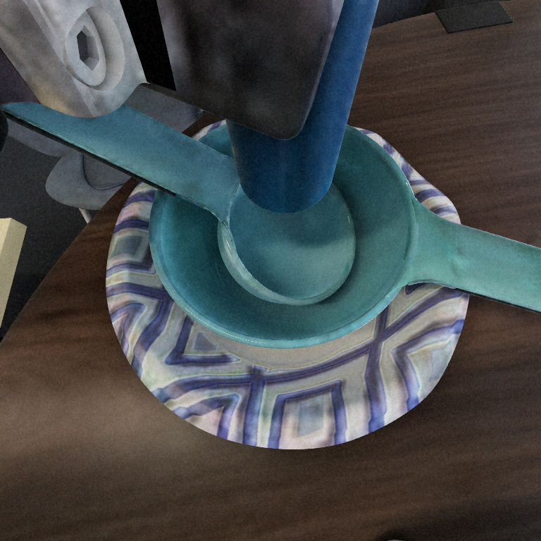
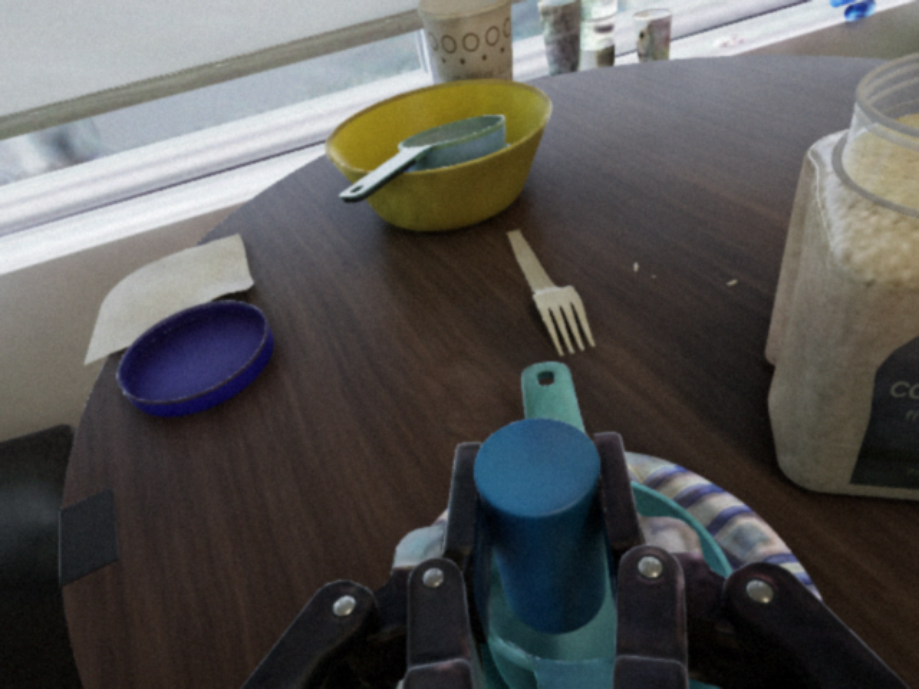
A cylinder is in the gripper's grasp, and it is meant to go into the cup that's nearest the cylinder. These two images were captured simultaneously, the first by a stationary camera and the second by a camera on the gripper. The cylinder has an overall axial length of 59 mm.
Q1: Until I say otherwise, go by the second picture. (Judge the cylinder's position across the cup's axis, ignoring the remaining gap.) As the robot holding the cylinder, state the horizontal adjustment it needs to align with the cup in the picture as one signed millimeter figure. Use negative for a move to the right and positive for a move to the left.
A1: -9.3 mm

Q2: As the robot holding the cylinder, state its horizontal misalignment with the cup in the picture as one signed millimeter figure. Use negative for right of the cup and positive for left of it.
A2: +9.3 mm

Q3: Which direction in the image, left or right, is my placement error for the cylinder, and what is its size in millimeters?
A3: Left, 9.3 mm

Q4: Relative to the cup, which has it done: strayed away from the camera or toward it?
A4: toward

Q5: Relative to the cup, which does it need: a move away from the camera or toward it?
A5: away
